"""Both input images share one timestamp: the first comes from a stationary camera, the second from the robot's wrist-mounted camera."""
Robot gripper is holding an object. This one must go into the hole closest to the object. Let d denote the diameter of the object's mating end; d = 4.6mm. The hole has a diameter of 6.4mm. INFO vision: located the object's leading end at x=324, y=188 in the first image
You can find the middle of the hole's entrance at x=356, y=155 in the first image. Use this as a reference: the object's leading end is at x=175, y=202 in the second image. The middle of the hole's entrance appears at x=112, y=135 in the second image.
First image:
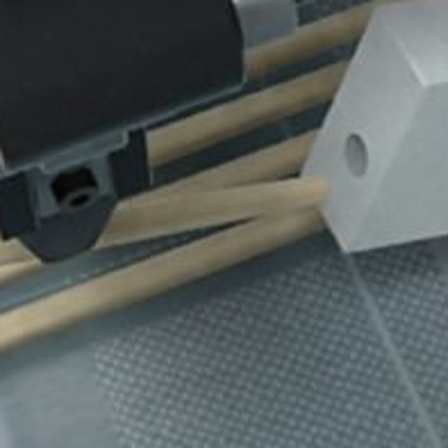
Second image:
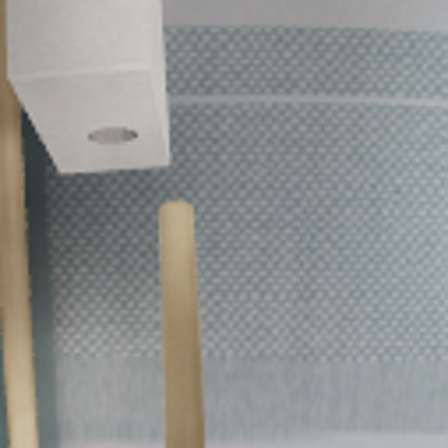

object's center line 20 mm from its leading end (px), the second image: x=182, y=364
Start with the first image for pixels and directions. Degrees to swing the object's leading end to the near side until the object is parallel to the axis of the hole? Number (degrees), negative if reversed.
-1.5
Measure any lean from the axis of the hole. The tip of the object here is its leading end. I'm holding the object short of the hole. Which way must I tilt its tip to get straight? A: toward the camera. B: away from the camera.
B
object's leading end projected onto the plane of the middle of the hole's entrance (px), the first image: x=387, y=177
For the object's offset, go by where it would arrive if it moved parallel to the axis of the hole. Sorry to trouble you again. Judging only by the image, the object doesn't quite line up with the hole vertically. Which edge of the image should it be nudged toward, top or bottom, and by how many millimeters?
Top, 3.9 mm
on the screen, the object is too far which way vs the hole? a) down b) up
a
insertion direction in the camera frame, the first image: [0.90, -0.17, 0.40]
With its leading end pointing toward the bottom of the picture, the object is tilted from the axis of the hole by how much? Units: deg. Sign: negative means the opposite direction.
-0.3
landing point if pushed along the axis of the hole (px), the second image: x=171, y=121
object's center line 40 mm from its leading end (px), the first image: x=73, y=233
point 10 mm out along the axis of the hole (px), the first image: x=297, y=165
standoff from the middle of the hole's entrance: 10.7 mm
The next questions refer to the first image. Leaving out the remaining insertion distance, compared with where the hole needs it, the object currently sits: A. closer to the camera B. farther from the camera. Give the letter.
A
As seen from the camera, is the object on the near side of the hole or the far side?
near
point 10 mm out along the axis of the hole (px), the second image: x=116, y=209
